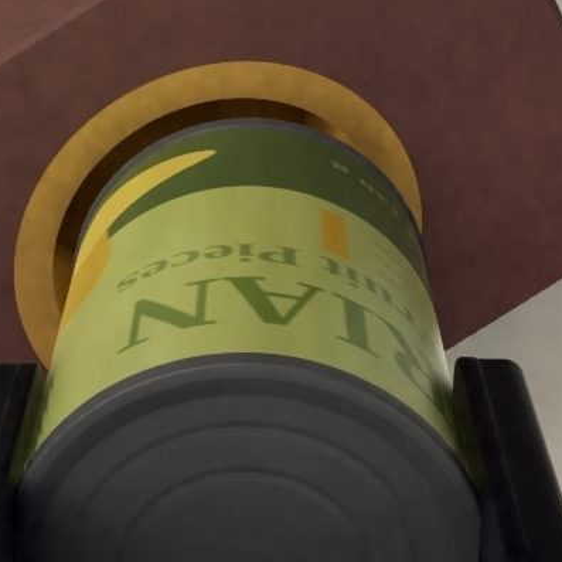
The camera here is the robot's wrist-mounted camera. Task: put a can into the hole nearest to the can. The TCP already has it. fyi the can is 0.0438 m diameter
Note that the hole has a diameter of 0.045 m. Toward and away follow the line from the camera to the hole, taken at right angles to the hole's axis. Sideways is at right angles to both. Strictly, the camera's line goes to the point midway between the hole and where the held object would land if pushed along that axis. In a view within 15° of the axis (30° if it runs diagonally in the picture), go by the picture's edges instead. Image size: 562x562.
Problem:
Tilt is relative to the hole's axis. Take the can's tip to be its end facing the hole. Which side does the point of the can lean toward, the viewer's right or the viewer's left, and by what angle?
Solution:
The viewer's right, 12°
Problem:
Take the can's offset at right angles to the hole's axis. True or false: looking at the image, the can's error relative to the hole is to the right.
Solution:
True
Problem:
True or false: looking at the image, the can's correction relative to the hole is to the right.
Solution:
False
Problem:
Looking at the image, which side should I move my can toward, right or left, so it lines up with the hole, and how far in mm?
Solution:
Left, 1 mm
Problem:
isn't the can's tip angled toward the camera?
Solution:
no
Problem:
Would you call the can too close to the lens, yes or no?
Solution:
Yes
